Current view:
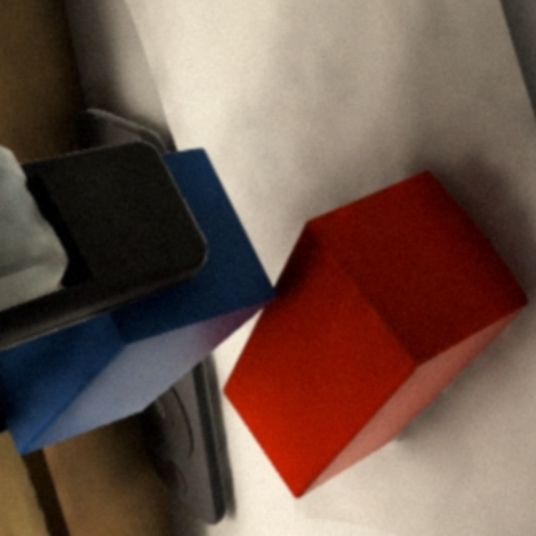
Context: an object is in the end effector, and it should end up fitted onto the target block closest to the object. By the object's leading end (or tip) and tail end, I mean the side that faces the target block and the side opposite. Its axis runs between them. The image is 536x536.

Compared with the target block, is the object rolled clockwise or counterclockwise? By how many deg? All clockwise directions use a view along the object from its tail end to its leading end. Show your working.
Across its leading end, its midline runs from (139, 231) to (201, 362)
Matched to the target block, that would run from (135, 239) to (207, 355)
So it's rolled about 11° clockwise
Final answer: Clockwise, 11°
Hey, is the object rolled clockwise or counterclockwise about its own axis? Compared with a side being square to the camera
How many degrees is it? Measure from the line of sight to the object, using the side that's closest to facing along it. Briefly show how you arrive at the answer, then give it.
Across its leading end, its midline runs from (139, 231) to (201, 362)
Square to the camera, that would run from (149, 223) to (190, 367)
So it's rolled about 17° counterclockwise
Final answer: Counterclockwise, 17°
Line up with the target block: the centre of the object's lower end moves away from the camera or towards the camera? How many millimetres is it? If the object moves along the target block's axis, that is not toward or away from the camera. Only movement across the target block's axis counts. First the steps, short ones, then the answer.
Leading end at (170, 295), target block at (299, 380)
Gap along the axis ≈ 7.5 mm
Pushed straight on, it lands at (202, 281)
Its miss has a component of 43.3 px away from the camera
Scale that way ≈ 2.53 px/mm
Offset = 43.3 / 2.53 = 17.1 mm
Final answer: Towards, 17.1 mm
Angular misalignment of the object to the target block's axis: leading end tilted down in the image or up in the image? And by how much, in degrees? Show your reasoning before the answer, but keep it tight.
Leading end at (170, 295)
10 mm back along its center line: (124, 308)
If it were straight, that would be at (124, 315)
The difference has a component of 5.8 px up in the image
At about 5.48 px/mm, that's 5.8 / 5.48 = 1.1 mm
Its tail end leans asin(1.1 / 10) = 6° that way, so its leading end points down in the image
Final answer: Down, 6°
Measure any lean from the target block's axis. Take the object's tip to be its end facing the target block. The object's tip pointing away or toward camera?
away
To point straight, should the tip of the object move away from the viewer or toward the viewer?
toward
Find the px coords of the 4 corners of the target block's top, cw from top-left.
(304, 217), (420, 366), (295, 503), (219, 390)
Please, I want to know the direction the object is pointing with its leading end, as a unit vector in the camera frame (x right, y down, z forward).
[0.77, -0.26, 0.58]
